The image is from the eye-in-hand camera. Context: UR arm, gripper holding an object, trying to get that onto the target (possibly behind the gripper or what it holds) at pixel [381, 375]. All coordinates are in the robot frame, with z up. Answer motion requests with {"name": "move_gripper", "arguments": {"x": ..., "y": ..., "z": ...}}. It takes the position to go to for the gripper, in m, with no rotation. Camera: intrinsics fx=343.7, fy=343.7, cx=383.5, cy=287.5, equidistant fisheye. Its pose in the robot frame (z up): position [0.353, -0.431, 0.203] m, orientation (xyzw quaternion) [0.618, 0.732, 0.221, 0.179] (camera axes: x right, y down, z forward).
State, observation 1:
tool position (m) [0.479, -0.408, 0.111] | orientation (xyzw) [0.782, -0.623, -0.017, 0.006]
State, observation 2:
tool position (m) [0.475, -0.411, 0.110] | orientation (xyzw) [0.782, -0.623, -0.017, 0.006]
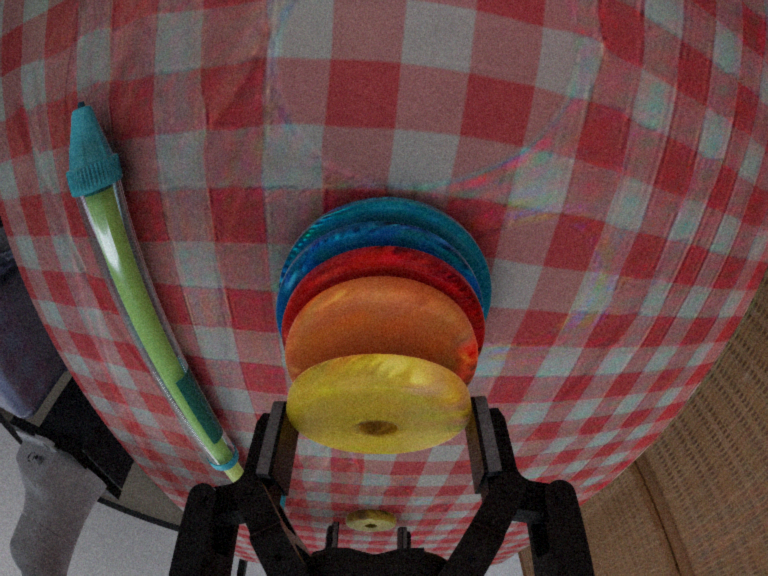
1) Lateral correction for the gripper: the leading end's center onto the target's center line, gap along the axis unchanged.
{"name": "move_gripper", "arguments": {"x": 0.469, "y": -0.411, "z": 0.110}}
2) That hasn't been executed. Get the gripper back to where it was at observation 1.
{"name": "move_gripper", "arguments": {"x": 0.479, "y": -0.408, "z": 0.111}}
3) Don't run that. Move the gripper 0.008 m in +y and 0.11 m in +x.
{"name": "move_gripper", "arguments": {"x": 0.585, "y": -0.403, "z": 0.110}}
